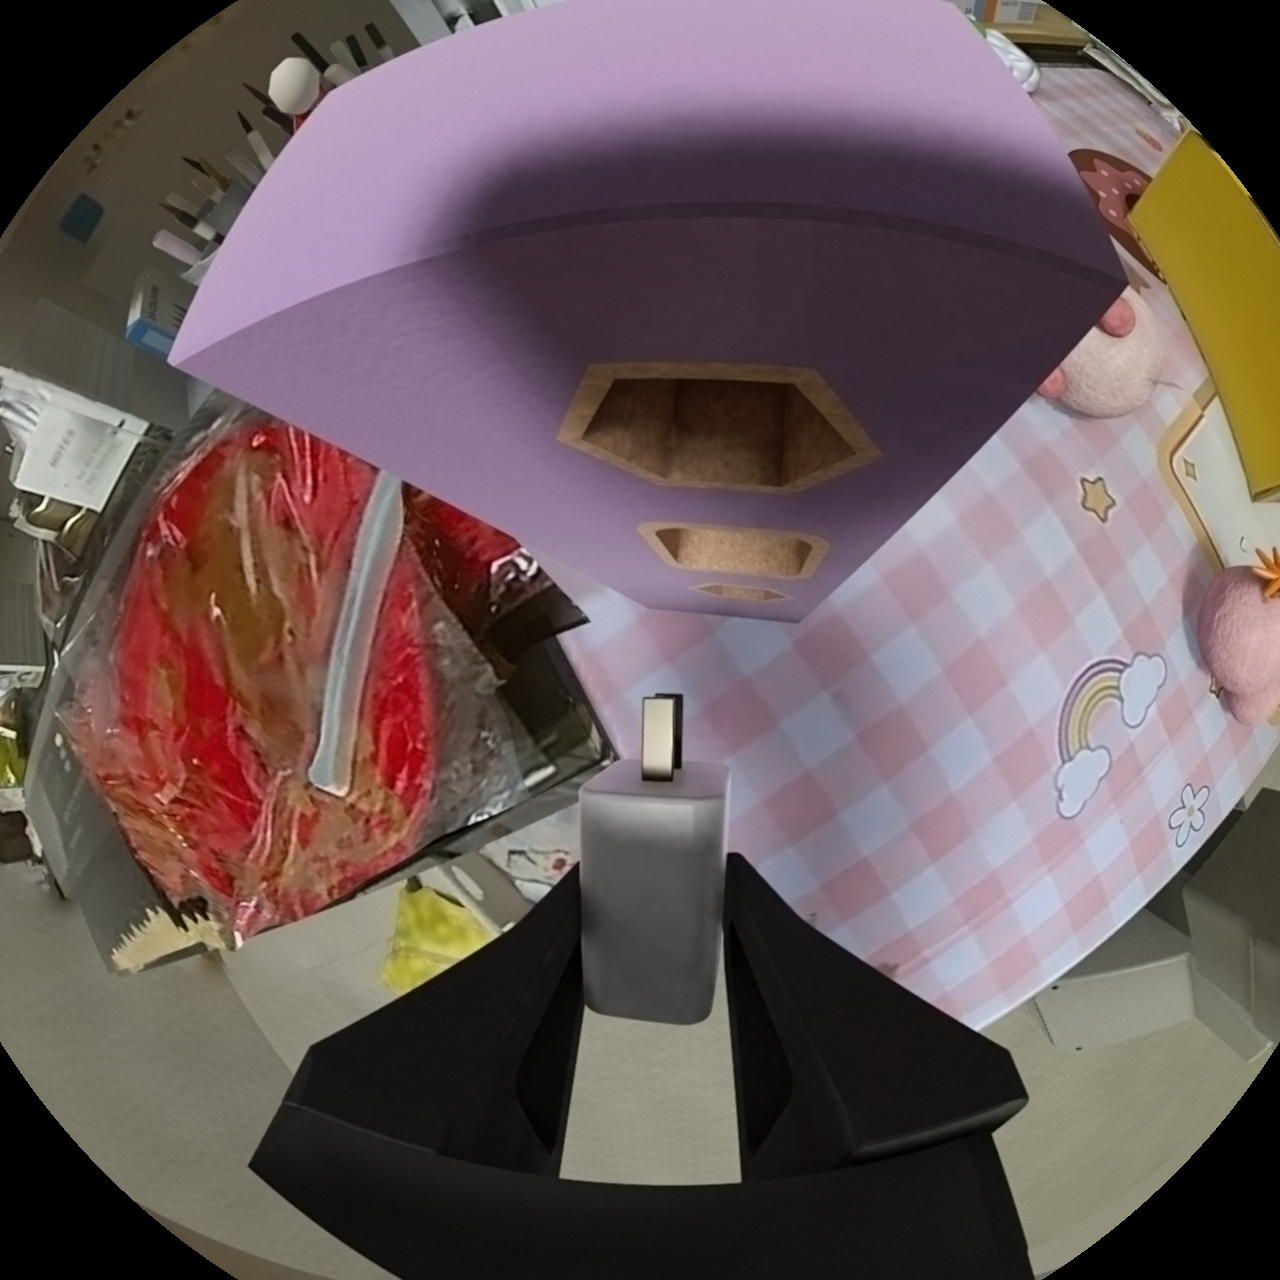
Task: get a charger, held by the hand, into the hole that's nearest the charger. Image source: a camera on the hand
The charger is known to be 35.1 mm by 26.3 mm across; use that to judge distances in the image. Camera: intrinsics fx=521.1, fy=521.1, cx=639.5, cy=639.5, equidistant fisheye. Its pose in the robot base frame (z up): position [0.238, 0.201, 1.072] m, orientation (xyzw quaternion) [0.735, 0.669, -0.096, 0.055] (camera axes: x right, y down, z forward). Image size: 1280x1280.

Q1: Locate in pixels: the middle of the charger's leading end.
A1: (664, 695)
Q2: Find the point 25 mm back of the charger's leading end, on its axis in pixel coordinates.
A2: (662, 817)
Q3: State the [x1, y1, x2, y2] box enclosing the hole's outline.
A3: [649, 526, 816, 577]
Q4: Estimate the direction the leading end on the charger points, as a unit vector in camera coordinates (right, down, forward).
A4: [0.01, -1.00, 0.05]
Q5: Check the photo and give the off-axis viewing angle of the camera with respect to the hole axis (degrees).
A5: 78.3
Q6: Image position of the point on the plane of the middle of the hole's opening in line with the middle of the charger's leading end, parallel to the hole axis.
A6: (680, 552)
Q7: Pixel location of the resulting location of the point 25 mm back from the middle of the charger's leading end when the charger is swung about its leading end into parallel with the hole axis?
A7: (649, 816)
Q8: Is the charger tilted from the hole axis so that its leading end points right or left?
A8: left
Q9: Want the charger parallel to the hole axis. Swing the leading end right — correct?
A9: yes
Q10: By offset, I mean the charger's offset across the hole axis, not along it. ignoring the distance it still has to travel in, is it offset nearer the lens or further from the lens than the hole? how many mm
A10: further from the lens, 2.3 mm
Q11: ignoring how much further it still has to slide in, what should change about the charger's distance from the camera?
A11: make it closer
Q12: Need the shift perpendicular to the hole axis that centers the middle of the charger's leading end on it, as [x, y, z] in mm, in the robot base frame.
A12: [2.3, 10.9, 1.1]
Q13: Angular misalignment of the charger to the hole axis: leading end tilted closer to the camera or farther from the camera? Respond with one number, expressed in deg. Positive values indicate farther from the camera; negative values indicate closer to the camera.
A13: 0.6
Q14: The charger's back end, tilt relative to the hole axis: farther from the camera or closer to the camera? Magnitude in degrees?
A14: 0.6 deg closer
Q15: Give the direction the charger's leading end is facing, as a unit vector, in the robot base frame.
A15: [-0.99, 0.10, 0.00]
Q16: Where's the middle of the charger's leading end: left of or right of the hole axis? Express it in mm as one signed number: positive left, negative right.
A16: 11.0
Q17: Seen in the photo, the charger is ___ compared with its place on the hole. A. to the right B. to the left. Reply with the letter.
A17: B
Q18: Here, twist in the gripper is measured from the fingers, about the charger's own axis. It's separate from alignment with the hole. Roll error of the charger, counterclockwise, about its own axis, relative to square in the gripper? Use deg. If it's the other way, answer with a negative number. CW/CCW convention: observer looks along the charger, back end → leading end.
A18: 9.3
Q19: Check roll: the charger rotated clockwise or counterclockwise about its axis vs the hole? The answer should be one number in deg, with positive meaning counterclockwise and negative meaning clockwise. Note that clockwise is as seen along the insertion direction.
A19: -0.4
